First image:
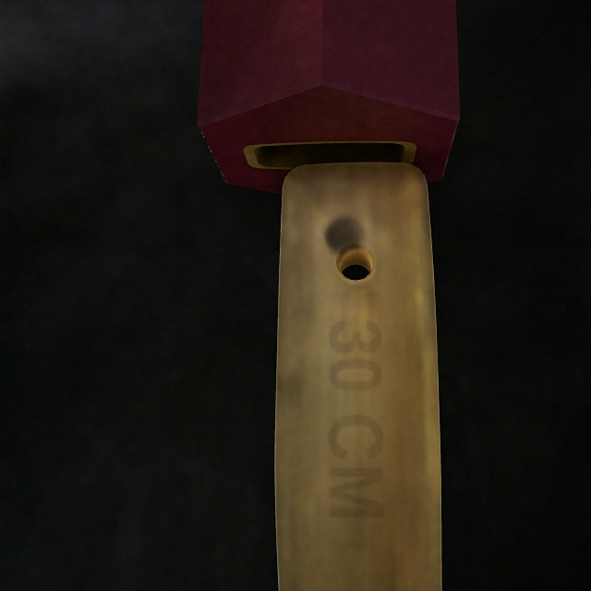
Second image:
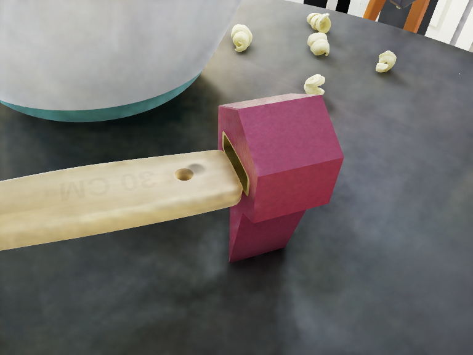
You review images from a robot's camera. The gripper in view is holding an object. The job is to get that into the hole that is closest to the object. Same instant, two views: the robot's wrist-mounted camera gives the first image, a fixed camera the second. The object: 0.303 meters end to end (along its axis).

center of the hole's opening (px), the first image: (329, 156)
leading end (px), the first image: (353, 170)
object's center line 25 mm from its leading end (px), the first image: (353, 303)
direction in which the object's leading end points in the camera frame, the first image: [0.02, -0.95, 0.32]
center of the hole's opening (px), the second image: (234, 162)
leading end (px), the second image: (233, 175)
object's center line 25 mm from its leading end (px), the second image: (168, 185)
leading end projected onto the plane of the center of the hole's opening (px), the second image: (238, 174)
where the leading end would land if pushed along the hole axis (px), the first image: (353, 161)
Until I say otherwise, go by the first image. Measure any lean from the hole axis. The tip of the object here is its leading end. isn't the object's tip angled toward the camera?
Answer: no
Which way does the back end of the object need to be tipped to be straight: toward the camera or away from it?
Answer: The back end needs to be tipped away from the camera.
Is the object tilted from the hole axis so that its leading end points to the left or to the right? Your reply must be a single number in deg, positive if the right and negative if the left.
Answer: -0.3
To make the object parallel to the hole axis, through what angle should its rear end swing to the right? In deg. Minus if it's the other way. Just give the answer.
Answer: -0.3
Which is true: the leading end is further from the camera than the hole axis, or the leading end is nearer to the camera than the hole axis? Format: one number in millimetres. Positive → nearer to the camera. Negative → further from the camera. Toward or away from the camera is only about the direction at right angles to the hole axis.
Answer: -2.2
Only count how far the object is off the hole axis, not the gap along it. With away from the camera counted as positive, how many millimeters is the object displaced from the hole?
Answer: 2.2 mm
